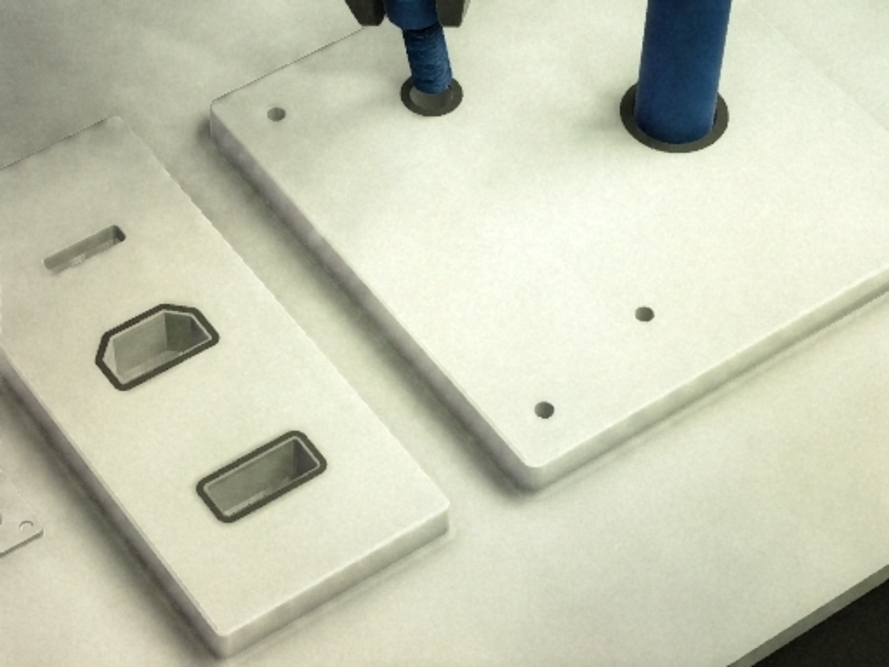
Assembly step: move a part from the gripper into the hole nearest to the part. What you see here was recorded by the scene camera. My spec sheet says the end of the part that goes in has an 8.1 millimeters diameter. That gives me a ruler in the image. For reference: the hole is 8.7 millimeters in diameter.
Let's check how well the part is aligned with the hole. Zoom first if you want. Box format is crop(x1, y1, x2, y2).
crop(370, 0, 550, 180)
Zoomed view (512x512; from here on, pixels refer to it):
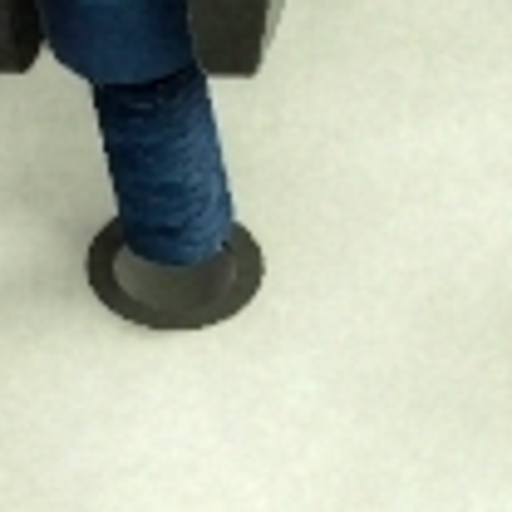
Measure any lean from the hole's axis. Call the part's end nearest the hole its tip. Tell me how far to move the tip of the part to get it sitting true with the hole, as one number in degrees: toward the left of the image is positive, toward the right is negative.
10°
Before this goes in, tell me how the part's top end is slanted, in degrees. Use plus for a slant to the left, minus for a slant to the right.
+10°
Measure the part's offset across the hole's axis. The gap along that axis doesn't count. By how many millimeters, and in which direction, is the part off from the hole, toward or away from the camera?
1.8 mm away from the camera
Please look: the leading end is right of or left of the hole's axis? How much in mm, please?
Right, 0.3 mm
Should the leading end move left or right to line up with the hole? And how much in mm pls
Left, 0.3 mm
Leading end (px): (180, 230)
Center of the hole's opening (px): (175, 265)
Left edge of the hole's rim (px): (112, 263)
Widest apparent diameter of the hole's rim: 123 px
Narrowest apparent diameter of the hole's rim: 89 px
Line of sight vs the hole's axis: 44 degrees
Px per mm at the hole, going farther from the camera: 10.2
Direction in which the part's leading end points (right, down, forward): [0.15, 0.64, 0.76]
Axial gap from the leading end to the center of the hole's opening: 1.8 mm
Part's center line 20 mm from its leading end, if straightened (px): (187, 29)
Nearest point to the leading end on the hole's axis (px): (175, 247)
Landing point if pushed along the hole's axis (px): (179, 248)
